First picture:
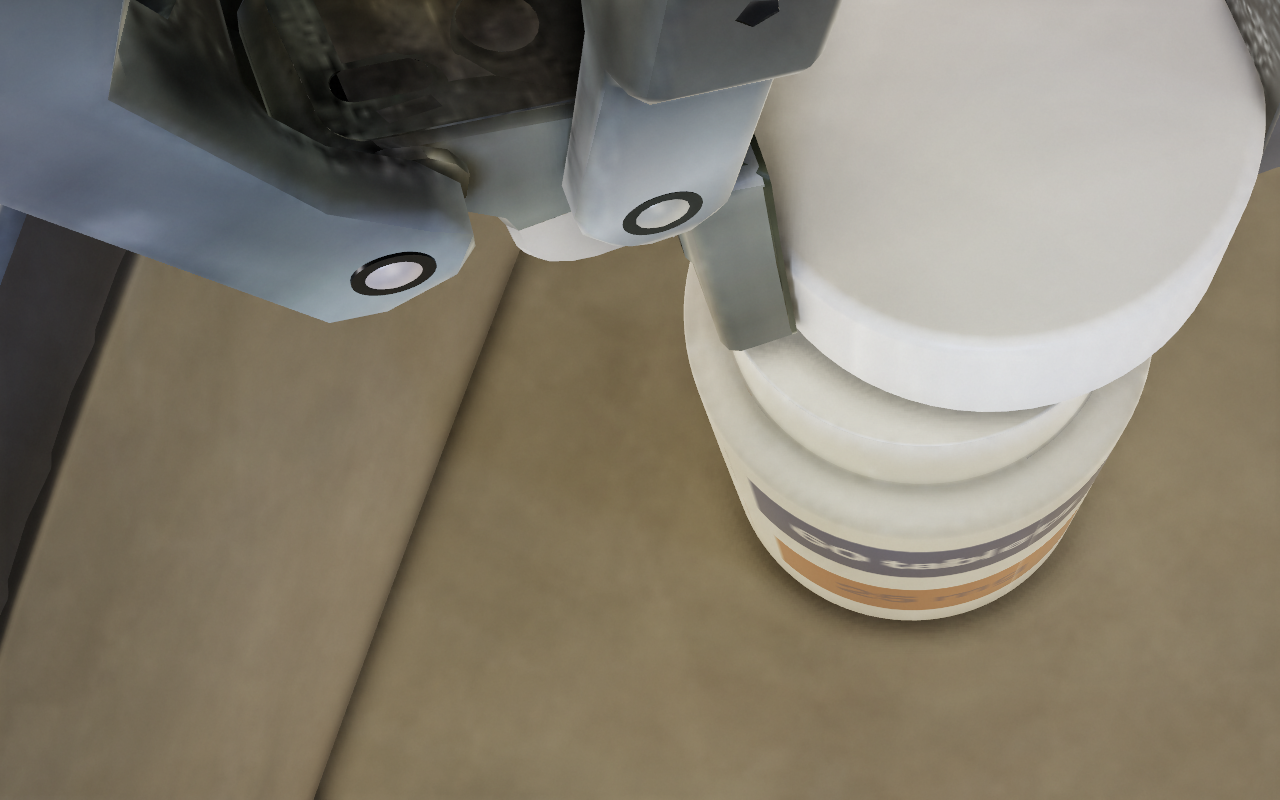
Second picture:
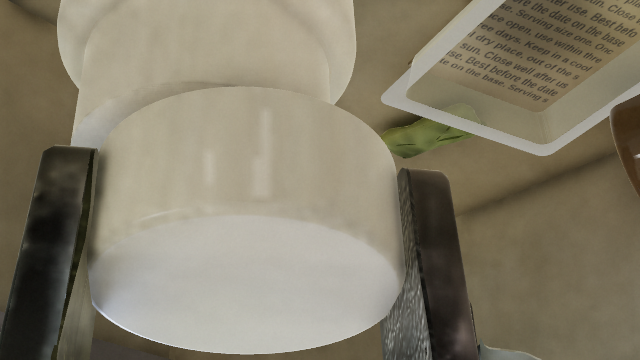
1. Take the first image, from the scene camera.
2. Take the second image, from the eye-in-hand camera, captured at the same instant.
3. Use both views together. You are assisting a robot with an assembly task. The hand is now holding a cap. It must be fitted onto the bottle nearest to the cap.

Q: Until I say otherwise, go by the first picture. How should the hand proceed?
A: Move the cap 5 mm to the left and 5 mm nearer to the camera. Then push it straight on.

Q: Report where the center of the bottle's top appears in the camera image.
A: [921, 240]

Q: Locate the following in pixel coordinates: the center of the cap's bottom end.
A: [981, 181]

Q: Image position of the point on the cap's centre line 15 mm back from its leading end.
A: [987, 113]

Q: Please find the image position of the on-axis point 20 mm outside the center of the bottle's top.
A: [926, 162]

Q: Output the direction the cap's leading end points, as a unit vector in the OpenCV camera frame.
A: [0.15, 0.28, 0.95]

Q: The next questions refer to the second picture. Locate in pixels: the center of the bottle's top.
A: [205, 166]

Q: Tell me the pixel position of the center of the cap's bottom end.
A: [249, 184]

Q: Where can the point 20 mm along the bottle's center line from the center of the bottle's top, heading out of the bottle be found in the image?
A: [199, 283]

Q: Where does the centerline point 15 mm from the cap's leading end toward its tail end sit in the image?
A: [247, 272]

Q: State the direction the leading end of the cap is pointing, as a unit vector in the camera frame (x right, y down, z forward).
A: [-0.03, -0.83, 0.56]

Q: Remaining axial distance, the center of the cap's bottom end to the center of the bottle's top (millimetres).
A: 4 mm

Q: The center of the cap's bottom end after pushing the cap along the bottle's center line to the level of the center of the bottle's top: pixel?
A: [249, 161]

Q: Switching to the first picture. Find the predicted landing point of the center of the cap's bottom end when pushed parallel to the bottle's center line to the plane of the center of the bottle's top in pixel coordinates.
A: [979, 197]

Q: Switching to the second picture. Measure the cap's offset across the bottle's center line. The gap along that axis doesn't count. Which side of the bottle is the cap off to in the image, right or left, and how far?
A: Right, 7 mm
